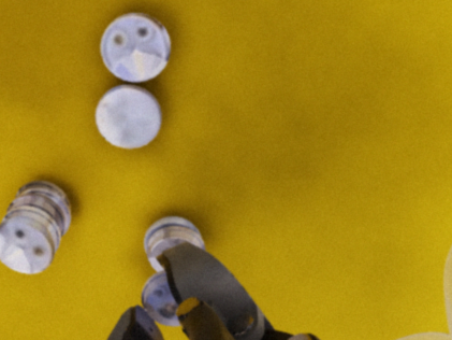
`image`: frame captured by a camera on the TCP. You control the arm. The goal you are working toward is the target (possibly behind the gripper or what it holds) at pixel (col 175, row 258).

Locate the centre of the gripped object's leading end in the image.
[173, 294]
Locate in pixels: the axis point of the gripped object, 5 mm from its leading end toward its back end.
[174, 301]
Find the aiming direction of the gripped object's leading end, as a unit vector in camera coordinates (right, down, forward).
[-0.10, -0.41, 0.91]
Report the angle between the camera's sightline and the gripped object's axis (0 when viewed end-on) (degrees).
37.1
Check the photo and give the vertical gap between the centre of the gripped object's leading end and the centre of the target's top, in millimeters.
21.3
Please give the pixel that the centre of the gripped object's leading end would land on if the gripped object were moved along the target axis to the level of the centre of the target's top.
[175, 261]
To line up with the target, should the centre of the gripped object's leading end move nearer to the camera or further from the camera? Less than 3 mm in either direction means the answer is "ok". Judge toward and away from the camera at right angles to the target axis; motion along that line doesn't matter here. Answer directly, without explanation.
ok
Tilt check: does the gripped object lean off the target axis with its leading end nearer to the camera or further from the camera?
Further
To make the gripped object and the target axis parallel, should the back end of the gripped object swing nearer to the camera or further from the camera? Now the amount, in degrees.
5.4° further
